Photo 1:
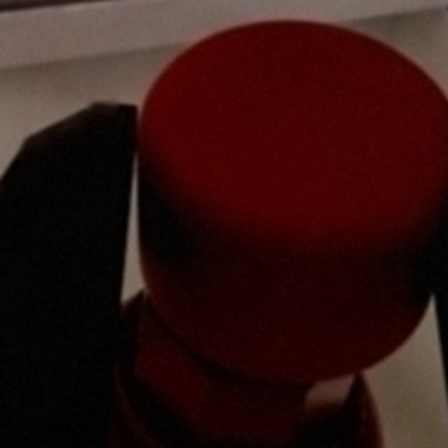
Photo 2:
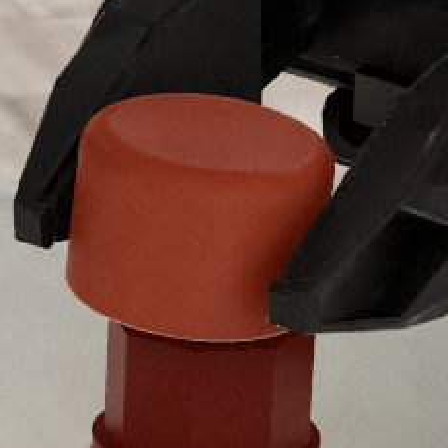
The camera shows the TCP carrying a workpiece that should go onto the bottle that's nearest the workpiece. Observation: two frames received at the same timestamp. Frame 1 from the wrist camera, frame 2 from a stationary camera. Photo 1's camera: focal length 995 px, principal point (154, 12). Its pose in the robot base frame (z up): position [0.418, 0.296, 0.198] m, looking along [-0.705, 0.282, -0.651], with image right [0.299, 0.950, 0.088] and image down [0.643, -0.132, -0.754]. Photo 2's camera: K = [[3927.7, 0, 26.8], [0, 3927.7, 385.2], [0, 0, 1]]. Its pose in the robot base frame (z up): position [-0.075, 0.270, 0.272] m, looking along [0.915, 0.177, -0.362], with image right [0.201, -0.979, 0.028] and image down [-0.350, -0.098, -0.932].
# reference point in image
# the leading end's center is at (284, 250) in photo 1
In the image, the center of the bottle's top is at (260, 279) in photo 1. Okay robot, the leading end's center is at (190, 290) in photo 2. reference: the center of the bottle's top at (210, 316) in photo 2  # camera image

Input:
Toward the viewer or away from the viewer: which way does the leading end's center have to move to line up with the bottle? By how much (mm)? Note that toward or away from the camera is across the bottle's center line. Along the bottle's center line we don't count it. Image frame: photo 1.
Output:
1.9 mm toward

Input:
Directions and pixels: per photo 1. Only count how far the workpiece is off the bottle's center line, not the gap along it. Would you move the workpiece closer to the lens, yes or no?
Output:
Yes

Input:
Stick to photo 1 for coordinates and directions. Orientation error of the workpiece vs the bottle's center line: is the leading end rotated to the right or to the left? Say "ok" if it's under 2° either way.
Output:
right

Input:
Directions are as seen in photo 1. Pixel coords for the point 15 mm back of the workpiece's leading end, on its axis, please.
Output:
(297, 153)

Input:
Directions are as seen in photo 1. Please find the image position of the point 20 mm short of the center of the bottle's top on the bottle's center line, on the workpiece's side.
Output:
(294, 153)

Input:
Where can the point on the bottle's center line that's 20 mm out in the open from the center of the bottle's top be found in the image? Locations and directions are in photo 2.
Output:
(217, 158)

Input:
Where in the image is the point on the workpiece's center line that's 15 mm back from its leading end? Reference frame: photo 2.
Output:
(205, 174)

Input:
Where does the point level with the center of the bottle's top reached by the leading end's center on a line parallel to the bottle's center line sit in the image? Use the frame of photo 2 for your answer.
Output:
(189, 316)

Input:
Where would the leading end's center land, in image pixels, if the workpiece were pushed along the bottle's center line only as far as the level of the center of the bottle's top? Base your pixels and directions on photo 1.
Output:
(278, 269)

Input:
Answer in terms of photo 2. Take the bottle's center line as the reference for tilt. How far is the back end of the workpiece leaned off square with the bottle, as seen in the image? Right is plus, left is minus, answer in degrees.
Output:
4.2°

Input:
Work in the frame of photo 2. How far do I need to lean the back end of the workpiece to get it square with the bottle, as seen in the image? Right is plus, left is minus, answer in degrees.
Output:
-4.2°
